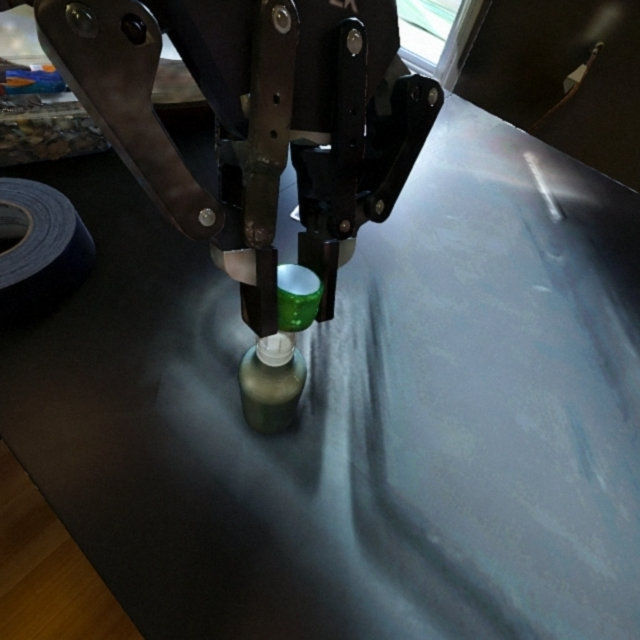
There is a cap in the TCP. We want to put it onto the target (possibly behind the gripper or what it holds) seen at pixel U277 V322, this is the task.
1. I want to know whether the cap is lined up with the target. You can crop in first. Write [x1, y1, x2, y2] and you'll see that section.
[210, 250, 340, 380]
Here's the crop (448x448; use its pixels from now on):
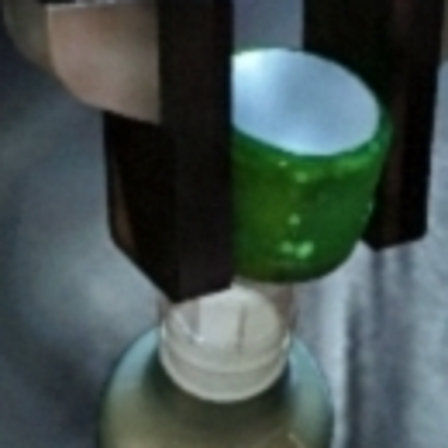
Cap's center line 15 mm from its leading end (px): (289, 130)

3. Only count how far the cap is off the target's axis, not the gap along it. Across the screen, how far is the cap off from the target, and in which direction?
4.0 mm to the right

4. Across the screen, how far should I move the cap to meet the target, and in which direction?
4.0 mm to the left
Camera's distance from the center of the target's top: 17.3 cm

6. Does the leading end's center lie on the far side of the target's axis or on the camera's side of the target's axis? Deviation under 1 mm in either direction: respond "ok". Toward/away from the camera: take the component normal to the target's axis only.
Camera's side

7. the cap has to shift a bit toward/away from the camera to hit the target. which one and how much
away, 7.5 mm
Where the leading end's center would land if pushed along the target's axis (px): (255, 295)
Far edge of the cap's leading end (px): (269, 157)

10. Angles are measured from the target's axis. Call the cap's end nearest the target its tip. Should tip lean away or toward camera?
away

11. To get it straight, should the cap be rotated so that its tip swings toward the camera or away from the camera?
Away from the camera
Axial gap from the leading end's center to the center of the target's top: 21.8 mm
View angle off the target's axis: 31°
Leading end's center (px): (266, 217)
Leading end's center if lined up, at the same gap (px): (241, 167)
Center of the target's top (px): (233, 249)
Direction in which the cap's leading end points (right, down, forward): [-0.26, 0.71, 0.66]
